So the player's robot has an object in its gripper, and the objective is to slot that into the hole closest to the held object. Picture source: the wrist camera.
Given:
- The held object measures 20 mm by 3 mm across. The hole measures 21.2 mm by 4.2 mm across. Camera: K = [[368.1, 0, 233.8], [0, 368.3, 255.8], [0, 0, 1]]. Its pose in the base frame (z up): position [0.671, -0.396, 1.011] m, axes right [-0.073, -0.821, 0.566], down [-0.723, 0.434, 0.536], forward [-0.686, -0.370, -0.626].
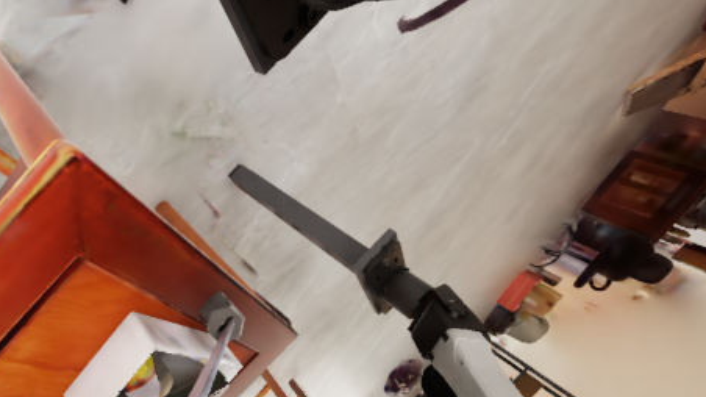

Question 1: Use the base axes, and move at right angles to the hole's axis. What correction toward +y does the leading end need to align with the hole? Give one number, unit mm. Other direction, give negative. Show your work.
Move to the right ≈ -2.7 mm, along [0.01, -0.78, 0.62]
Move toward the bottom of the picture ≈ -5.9 mm, along [-0.64, 0.47, 0.60]
y: -2.7 × -0.78 + -5.9 × 0.47 = -0.7 mm
=> -0.7
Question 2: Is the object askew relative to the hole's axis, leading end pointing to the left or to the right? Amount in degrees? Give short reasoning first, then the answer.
Leading end at (226, 331)
50 mm back along its center line: (222, 341)
If it were straight, that would be at (218, 337)
The difference has a component of 3.7 px to the right
At about 1.28 px/mm, that's 3.7 / 1.28 = 2.9 mm
Its tail end leans asin(2.9 / 50) = 3° that way, so its leading end points to the left
=> Left, 3°
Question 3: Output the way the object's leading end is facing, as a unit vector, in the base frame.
[-0.73, -0.39, -0.57]
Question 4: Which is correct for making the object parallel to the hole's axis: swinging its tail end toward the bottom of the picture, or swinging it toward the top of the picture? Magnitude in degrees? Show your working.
Leading end at (226, 331)
50 mm back along its center line: (222, 341)
If it were straight, that would be at (218, 337)
The difference has a component of 3.5 px toward the bottom of the picture
At about 1.32 px/mm, that's 3.5 / 1.32 = 2.7 mm
Its tail end leans asin(2.7 / 50) = 3° that way, so its leading end points toward the top of the picture
=> Up, 3°
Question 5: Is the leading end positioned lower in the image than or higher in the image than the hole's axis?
Lower
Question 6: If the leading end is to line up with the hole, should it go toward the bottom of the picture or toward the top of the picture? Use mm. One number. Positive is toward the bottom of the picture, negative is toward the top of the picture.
-5.9
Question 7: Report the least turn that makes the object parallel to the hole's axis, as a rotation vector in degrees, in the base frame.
[-2, 4, 0]
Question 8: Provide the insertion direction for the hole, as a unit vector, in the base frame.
[-0.76, -0.41, -0.50]
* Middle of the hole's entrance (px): (224, 324)
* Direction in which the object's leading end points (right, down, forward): [0.05, 0.06, 1.00]
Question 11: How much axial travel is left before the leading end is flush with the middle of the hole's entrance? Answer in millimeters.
Can't tell exactly from nearly end-on: probably 0 to 27 mm. A look from the side would settle it.
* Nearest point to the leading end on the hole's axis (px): (223, 325)
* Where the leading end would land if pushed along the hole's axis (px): (227, 331)
